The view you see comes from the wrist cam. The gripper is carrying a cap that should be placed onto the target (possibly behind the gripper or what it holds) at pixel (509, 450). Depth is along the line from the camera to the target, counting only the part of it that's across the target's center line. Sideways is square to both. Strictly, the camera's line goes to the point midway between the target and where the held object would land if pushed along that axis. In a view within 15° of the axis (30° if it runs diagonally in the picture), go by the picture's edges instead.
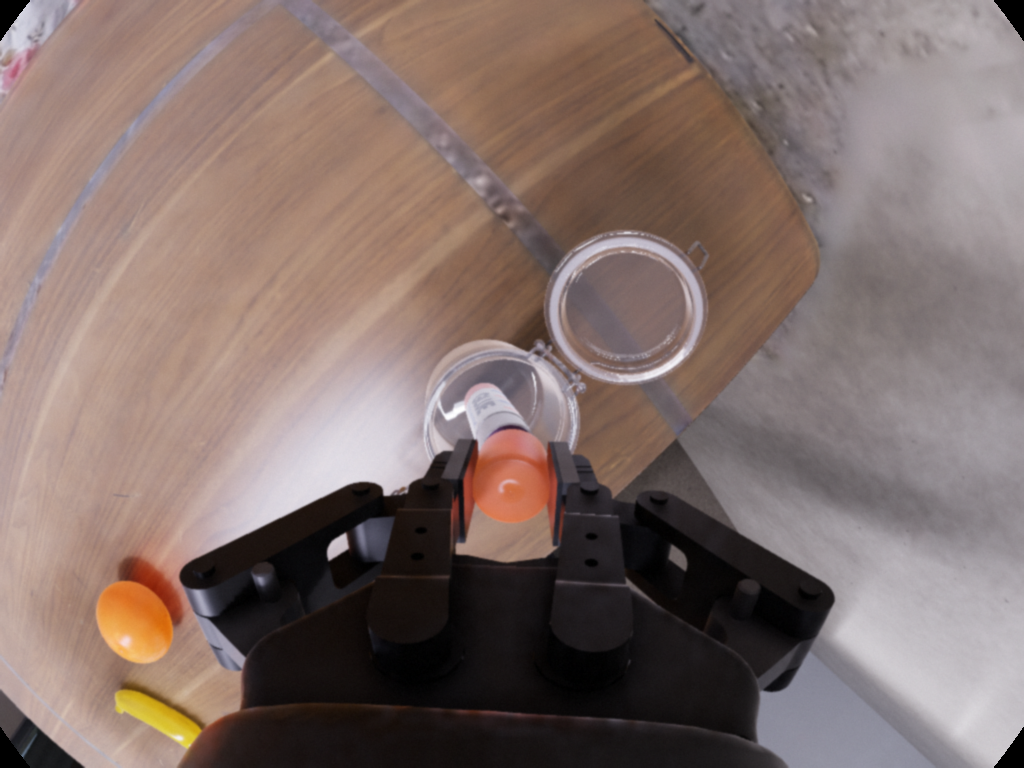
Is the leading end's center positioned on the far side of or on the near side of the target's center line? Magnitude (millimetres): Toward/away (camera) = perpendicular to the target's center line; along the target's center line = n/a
3 mm to the near side
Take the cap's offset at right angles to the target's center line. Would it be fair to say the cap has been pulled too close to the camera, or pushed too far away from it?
pulled
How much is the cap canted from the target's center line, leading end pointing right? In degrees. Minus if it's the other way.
12
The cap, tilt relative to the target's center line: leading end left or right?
Right
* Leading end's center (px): [512, 461]
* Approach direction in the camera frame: [-0.18, -0.17, 0.97]
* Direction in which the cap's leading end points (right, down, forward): [0.02, -0.23, 0.97]
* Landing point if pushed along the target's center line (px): [504, 445]
